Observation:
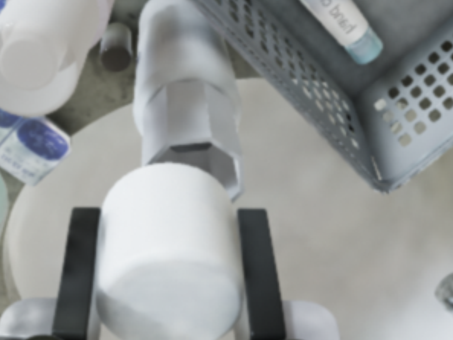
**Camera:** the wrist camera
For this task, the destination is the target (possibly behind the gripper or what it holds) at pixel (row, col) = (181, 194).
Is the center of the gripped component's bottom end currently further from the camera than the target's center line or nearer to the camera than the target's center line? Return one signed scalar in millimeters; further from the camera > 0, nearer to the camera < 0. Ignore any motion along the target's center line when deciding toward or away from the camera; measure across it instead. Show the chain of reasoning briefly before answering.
Leading end at (167, 214), target at (194, 181)
Gap along the axis ≈ 6.8 mm
Pushed straight on, it lands at (167, 198)
Its miss has a component of 15.5 px further from the camera
Scale that way ≈ 2.91 px/mm
Offset = 15.5 / 2.91 = 5.3 mm
Answer: +5.3

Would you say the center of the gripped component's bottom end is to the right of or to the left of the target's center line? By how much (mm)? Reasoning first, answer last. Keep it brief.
Leading end at (167, 214), target at (194, 181)
Gap along the axis ≈ 6.8 mm
Pushed straight on, it lands at (167, 198)
Its miss has a component of 27.8 px to the left
Scale that way ≈ 3.71 px/mm
Offset = 27.8 / 3.71 = 7.5 mm
Answer: Left, 7.5 mm
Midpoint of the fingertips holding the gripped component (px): (170, 232)
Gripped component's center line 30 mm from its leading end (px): (169, 296)
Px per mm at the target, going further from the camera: 3.0
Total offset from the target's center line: 9.2 mm
